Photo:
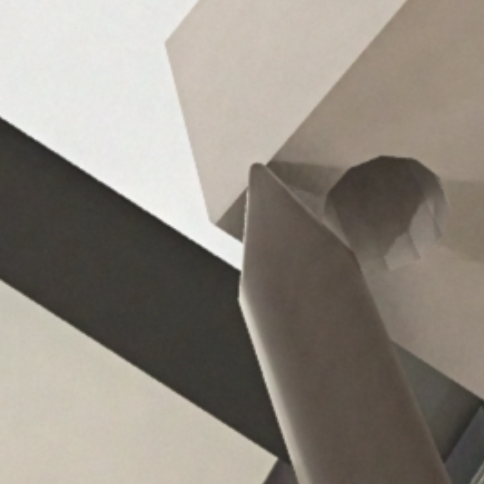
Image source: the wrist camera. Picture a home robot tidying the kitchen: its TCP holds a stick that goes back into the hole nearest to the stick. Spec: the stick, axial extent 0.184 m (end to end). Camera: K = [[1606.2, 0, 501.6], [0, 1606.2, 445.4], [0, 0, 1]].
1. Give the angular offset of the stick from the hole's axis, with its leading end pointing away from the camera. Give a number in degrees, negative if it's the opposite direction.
-7
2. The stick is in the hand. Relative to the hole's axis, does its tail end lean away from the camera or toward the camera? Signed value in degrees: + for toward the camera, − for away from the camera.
-7
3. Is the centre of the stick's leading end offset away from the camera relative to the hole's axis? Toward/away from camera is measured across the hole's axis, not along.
No
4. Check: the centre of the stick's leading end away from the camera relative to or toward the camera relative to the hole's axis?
Toward
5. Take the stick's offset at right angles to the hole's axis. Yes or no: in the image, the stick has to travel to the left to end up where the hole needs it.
No
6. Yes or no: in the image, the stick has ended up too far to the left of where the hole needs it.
Yes
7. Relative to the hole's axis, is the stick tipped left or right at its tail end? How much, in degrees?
Right, 1°
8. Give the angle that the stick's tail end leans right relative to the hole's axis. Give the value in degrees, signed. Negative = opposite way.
+1
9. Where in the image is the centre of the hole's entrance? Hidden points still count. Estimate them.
(385, 214)
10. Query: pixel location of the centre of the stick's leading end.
(256, 166)
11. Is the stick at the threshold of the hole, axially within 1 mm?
Yes
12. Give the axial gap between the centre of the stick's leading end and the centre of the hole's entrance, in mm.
0.5 mm
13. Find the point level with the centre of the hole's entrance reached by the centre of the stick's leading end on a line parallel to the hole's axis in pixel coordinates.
(255, 163)
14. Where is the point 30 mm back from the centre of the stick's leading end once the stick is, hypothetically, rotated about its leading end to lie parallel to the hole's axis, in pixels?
(330, 401)
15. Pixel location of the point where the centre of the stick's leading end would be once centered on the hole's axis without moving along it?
(387, 217)
